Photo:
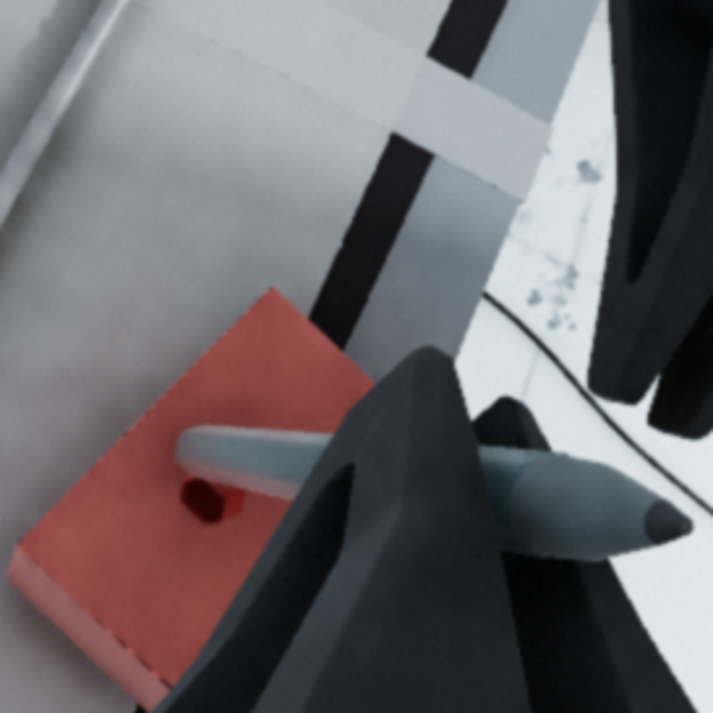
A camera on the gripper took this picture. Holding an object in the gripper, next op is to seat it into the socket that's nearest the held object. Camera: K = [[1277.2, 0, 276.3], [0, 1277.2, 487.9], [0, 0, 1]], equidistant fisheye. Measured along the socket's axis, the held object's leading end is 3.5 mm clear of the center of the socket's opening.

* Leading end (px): (199, 450)
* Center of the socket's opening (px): (213, 489)
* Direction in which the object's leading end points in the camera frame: [-0.31, -0.07, 0.95]
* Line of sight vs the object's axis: 15°
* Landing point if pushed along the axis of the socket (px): (195, 455)
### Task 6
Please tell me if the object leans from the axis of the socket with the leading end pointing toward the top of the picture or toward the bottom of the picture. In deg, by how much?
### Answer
15° up
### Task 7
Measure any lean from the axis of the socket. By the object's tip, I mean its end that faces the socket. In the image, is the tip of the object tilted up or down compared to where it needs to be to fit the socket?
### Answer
up
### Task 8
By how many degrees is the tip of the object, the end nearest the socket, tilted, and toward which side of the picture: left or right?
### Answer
4° to the left
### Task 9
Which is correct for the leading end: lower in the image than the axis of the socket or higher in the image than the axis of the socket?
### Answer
Higher
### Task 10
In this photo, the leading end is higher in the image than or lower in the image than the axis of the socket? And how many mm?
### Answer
5.7 mm higher
